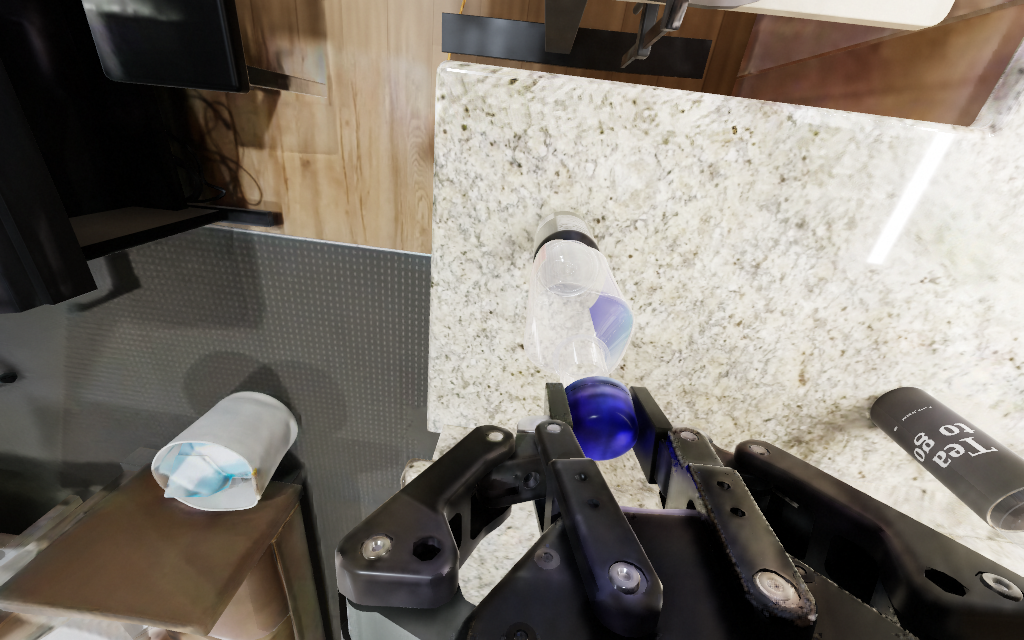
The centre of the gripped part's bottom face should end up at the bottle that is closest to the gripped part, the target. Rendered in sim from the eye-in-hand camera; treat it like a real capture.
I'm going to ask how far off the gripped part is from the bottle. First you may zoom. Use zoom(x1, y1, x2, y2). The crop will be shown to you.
zoom(490, 240, 700, 450)
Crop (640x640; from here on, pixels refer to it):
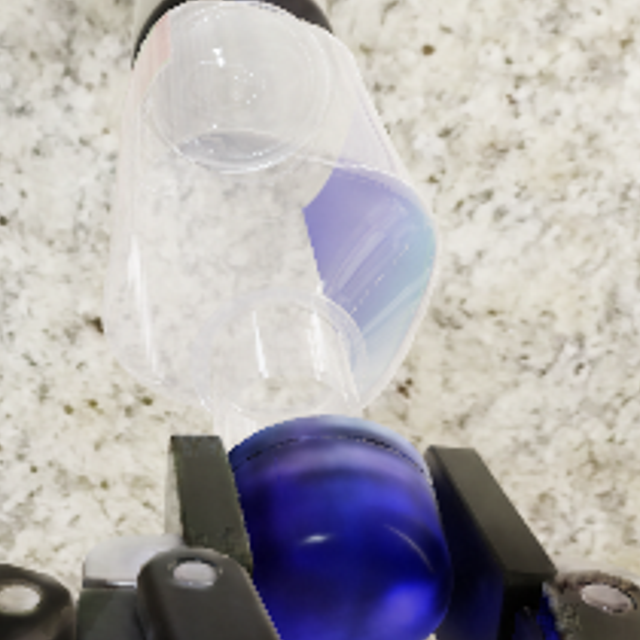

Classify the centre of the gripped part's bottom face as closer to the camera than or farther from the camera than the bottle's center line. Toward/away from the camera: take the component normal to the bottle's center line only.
closer

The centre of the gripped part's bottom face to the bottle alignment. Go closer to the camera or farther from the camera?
farther

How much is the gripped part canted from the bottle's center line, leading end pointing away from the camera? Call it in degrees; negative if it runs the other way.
-9.1

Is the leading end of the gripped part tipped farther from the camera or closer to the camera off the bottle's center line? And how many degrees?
closer, 9.1°
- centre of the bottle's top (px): (288, 429)
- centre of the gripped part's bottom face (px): (317, 494)
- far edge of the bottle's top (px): (299, 489)
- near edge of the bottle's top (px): (277, 365)
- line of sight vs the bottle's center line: 35.1°
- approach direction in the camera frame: [0.07, -0.44, 0.90]
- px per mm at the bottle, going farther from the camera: 4.9
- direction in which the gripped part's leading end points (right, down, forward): [0.04, -0.57, 0.82]
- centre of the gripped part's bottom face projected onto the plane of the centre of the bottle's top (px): (293, 365)
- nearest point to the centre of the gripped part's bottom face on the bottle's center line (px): (310, 565)
